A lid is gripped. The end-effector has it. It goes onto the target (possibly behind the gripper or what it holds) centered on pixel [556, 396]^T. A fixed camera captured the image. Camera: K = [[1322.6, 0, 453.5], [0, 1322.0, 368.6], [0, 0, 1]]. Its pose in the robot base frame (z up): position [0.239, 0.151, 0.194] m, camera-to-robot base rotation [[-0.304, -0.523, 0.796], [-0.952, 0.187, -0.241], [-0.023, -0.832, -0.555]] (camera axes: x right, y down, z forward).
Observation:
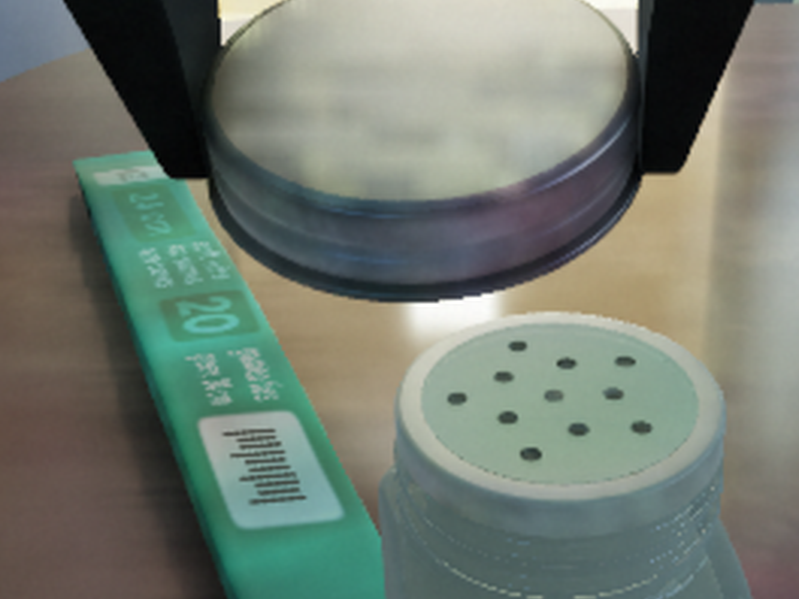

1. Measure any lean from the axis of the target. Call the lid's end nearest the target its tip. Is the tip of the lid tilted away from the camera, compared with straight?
Yes
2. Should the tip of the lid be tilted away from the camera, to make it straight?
No
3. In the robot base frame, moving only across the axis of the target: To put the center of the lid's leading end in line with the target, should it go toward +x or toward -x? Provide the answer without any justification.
-x
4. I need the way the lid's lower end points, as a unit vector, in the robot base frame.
[0.20, -0.08, -0.98]
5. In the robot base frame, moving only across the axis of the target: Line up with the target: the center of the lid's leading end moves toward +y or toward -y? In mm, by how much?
14.4 mm -y
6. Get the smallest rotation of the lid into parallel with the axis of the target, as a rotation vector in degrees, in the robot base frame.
[5, 11, 0]
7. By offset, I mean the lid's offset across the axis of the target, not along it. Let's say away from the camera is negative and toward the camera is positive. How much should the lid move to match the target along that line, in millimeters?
-2.8 mm
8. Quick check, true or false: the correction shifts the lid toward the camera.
False
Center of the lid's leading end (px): [425, 158]
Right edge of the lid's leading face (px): [644, 154]
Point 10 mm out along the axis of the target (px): [558, 324]
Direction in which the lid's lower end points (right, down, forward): [0.04, 0.70, 0.72]
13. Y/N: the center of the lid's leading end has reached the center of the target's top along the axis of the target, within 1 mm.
No
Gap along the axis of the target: 31.9 mm
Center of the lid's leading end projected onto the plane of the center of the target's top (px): [435, 410]
